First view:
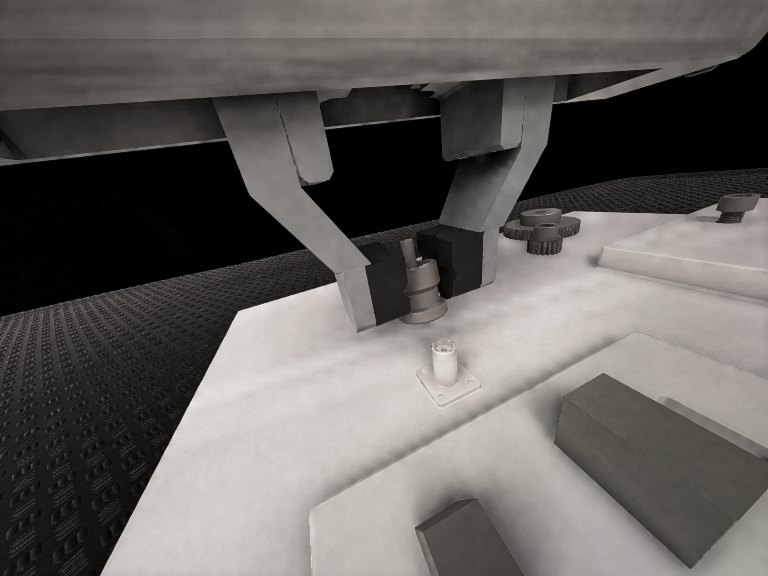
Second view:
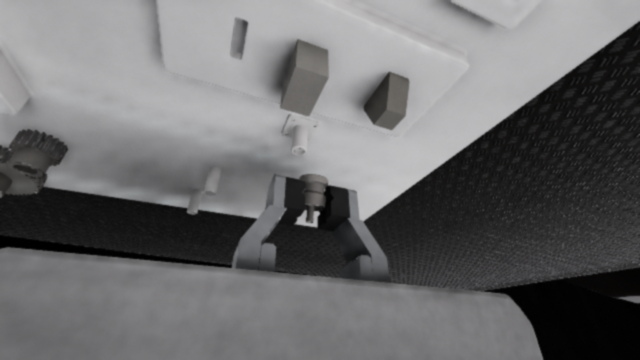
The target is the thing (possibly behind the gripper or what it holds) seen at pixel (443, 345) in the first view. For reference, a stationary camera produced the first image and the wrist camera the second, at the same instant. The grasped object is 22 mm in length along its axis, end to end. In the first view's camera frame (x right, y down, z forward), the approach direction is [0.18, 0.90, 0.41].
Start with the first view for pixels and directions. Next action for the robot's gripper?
Tilt the grasped object's tail end 6° right and 11° to the near side, pivoting on its leading end. Move the grasped object 5 mm right and 6 mm to the far side. Then slide it straight on.
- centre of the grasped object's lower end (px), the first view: (422, 314)
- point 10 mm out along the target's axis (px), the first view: (441, 321)
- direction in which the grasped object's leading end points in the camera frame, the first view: [0.24, 0.95, 0.20]
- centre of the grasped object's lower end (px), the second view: (313, 178)
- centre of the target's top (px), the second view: (299, 151)
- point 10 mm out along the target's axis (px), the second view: (298, 166)
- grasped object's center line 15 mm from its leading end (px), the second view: (310, 208)
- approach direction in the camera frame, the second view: [0.00, -0.86, 0.51]
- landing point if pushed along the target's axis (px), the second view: (314, 151)
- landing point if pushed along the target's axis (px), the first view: (428, 358)
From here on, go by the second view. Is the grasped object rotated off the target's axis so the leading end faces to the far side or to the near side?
near side
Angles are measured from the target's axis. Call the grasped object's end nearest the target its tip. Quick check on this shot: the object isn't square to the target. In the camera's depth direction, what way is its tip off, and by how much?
Toward the camera, 12°
